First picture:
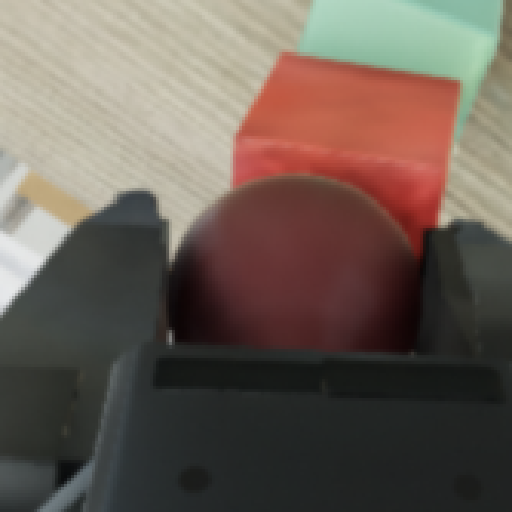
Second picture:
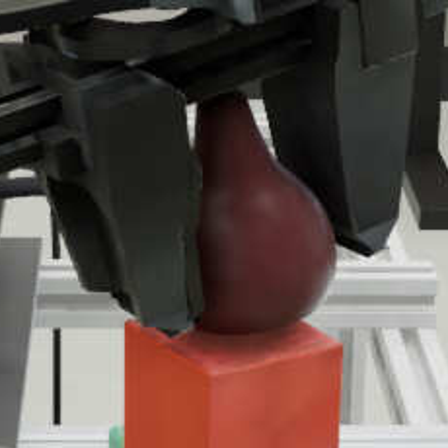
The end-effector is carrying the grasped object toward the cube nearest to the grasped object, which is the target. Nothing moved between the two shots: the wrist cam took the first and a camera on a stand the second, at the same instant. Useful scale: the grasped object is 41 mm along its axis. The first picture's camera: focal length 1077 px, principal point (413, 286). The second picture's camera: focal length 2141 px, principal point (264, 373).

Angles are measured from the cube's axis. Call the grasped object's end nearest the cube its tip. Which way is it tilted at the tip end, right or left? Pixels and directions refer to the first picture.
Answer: left

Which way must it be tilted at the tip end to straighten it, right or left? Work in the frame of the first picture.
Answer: right

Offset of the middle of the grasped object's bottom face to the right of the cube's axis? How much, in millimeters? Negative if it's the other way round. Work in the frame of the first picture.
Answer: -4

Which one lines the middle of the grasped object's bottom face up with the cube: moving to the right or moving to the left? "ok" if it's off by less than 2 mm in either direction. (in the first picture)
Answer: right

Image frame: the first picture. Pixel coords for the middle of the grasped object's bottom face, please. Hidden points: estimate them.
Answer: (297, 261)

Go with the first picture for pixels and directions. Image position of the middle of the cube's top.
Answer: (330, 245)

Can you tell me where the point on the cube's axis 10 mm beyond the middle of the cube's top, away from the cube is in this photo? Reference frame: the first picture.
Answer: (317, 285)

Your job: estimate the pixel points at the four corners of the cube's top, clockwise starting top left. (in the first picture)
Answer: (231, 130), (452, 172), (418, 347), (221, 310)

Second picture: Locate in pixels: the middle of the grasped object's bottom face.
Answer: (251, 300)

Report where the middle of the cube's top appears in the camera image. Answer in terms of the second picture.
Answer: (234, 331)

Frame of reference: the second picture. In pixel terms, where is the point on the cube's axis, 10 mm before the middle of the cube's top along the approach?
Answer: (235, 279)

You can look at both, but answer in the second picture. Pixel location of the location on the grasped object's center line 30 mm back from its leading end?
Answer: (228, 146)

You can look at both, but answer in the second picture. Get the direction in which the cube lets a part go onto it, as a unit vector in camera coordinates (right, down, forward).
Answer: [-0.02, 0.93, 0.37]

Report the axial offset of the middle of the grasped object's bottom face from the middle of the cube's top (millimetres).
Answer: 5 mm

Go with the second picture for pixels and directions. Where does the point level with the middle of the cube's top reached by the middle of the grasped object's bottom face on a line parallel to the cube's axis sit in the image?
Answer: (250, 327)

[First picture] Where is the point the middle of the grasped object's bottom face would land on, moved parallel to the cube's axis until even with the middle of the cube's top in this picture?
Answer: (304, 241)

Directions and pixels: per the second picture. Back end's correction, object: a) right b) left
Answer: a

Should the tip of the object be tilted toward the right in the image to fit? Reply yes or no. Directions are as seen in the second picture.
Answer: no
